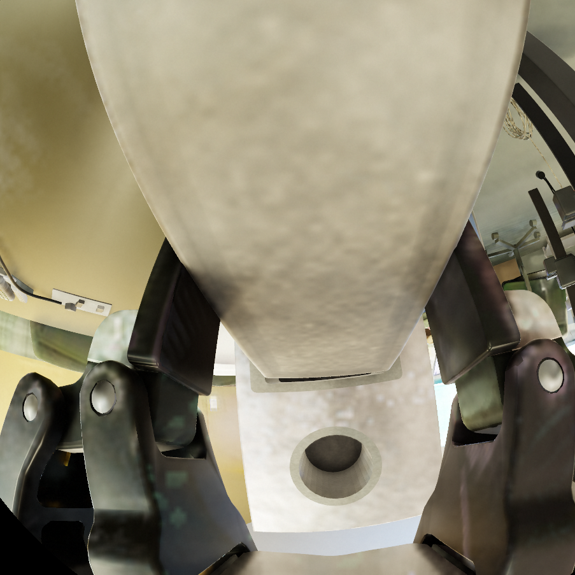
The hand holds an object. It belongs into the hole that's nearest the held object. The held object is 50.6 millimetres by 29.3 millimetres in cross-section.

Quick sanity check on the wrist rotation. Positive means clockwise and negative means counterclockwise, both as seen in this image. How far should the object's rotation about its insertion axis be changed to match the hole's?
-2°
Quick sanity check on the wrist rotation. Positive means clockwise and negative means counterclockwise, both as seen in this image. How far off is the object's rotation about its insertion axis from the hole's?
2°
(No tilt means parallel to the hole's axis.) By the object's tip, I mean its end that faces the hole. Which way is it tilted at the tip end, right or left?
right
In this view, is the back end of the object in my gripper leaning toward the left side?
Yes
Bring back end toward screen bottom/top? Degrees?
Toward screen bottom, 15°
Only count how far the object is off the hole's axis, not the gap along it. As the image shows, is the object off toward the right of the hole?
Yes
